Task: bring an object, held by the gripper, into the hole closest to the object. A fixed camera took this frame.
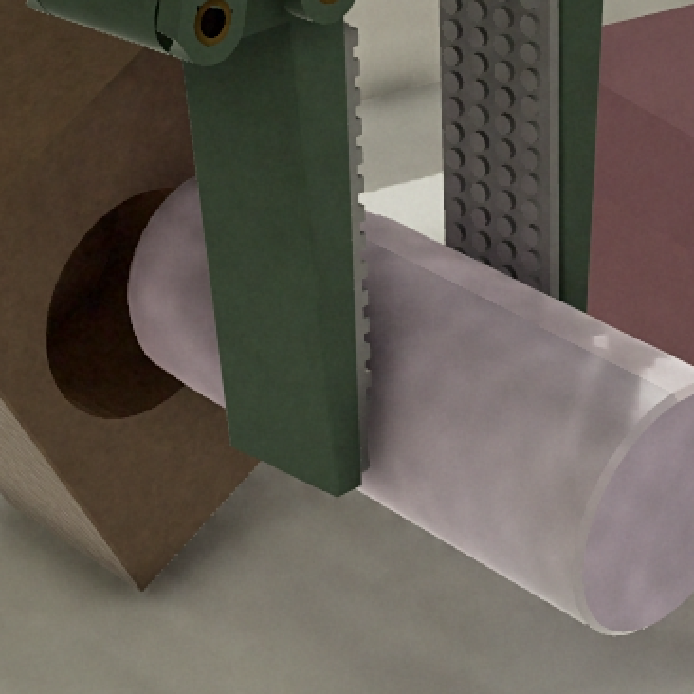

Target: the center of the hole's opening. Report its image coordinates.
(143, 304)
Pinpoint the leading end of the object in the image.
(204, 261)
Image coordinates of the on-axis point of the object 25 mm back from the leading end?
(313, 319)
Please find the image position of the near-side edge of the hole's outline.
(64, 264)
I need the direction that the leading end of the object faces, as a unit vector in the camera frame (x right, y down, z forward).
[-0.67, -0.37, 0.65]
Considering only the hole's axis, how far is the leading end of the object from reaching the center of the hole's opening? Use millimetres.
1.7 mm
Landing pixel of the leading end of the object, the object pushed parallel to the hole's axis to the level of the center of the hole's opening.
(197, 257)
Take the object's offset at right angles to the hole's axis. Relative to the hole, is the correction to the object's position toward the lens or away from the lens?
Toward the lens
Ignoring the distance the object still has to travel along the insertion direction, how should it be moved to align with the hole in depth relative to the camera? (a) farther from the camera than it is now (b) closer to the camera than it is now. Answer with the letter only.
b
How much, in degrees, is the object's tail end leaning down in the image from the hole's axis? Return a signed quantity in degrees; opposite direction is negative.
1
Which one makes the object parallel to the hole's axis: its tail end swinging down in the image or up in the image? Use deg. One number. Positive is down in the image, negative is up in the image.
-1
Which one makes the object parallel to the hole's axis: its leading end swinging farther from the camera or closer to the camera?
farther
